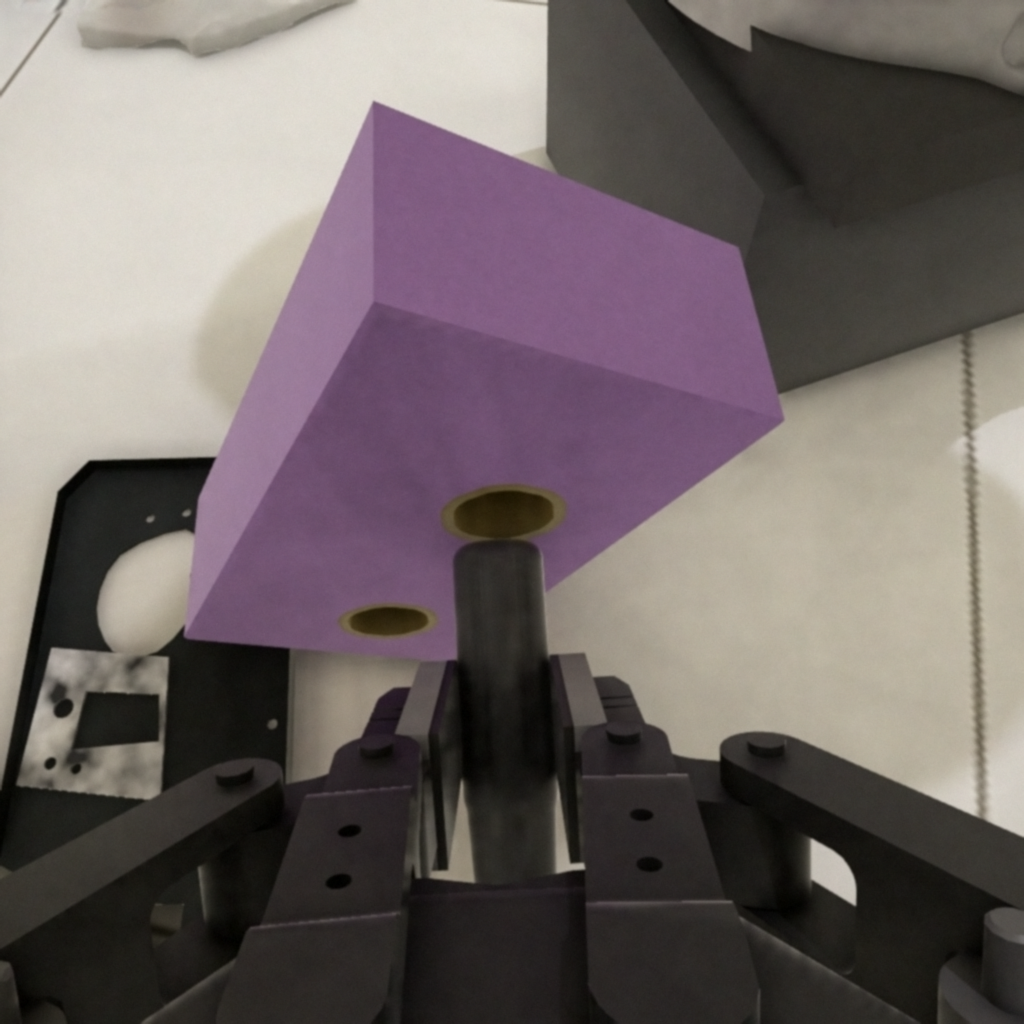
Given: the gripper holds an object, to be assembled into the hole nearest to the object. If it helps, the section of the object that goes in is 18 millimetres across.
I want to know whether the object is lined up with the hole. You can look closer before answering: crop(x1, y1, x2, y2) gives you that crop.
crop(290, 400, 730, 840)
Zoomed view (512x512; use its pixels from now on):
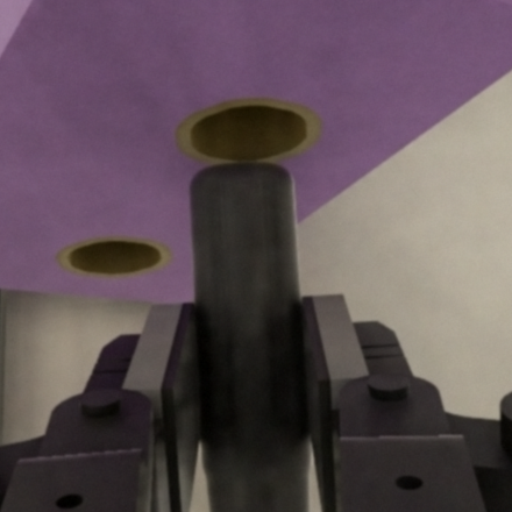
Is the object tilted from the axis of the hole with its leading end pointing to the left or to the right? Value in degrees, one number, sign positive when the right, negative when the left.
1
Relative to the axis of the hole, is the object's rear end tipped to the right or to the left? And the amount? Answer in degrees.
Left, 1 deg
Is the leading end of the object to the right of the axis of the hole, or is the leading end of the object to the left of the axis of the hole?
Left
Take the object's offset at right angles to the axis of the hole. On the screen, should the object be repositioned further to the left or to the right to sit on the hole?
It should be repositioned further to the right.
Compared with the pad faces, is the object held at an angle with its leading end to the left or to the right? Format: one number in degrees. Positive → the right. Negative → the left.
0
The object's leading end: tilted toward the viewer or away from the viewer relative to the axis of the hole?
Toward
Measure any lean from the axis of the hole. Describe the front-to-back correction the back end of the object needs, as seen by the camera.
Leaning toward the camera
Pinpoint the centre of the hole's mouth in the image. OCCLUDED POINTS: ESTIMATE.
(248, 134)
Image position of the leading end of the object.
(240, 165)
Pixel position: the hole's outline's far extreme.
(250, 160)
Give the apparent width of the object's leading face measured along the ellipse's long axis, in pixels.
96 px
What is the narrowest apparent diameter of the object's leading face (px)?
11 px
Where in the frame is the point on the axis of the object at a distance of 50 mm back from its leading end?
(257, 472)
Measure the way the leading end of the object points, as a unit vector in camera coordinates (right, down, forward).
[-0.06, -0.99, 0.15]
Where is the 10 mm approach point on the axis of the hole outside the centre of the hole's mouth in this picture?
(253, 187)
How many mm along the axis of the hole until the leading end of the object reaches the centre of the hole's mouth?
5.6 mm
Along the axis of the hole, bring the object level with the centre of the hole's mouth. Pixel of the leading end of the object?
(238, 135)
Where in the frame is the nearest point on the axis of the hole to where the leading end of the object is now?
(251, 163)
